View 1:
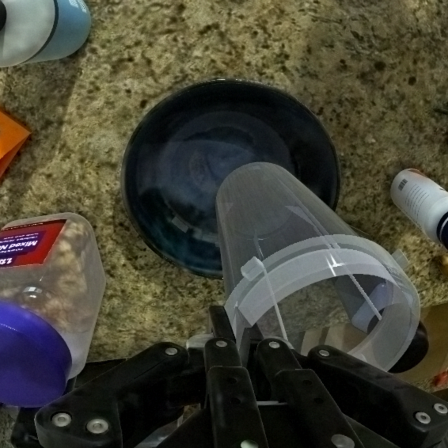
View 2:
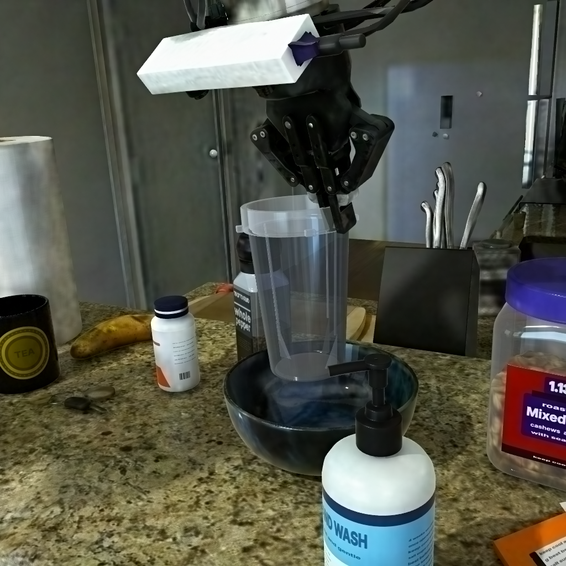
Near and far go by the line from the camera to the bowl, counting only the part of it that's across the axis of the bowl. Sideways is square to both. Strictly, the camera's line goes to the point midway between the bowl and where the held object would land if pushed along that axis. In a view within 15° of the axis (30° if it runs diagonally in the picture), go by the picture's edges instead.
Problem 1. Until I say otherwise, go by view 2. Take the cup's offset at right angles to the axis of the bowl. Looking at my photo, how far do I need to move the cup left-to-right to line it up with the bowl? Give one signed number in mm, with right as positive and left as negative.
+10.2 mm
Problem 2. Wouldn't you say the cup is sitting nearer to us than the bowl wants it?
No
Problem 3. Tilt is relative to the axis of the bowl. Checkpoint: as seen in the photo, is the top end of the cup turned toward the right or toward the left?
left
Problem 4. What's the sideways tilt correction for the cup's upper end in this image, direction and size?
Right, 2°
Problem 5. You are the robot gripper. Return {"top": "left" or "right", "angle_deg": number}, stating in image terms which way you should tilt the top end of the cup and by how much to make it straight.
{"top": "right", "angle_deg": 2}
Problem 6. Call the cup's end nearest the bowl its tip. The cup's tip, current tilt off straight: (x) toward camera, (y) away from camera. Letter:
x
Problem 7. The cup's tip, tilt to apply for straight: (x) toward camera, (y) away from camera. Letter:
y
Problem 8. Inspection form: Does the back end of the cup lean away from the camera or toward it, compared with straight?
The back end leans 2° away from the camera.
